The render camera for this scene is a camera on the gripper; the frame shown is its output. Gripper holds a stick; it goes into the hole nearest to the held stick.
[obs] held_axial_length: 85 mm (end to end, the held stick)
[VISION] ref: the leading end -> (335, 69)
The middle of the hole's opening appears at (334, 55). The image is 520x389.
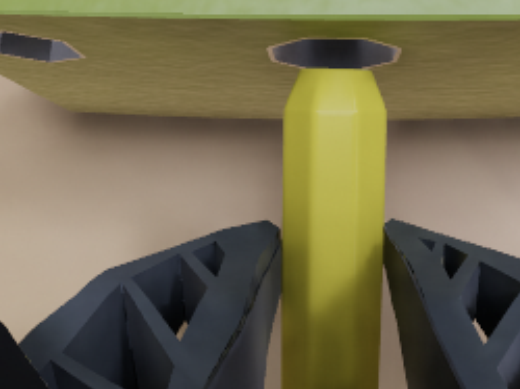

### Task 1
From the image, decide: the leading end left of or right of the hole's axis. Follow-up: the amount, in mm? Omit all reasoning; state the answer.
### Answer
Right, 0.3 mm
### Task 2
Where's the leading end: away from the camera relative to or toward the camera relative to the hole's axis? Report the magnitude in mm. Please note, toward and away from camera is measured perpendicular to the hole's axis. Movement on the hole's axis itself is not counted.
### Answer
Toward, 2.1 mm
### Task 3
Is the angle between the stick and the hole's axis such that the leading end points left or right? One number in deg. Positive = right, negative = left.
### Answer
1
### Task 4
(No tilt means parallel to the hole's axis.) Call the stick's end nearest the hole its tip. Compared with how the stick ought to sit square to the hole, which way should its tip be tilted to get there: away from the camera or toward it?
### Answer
Away from the camera
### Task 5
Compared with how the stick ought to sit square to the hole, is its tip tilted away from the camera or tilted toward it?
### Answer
Toward it
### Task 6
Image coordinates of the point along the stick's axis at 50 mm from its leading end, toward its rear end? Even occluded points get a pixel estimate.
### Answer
(330, 343)
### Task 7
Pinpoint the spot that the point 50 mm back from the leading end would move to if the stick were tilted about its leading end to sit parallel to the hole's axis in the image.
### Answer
(334, 360)
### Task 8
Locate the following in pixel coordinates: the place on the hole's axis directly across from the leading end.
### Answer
(334, 71)
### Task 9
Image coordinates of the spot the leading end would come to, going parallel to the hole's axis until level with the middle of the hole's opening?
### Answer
(335, 52)
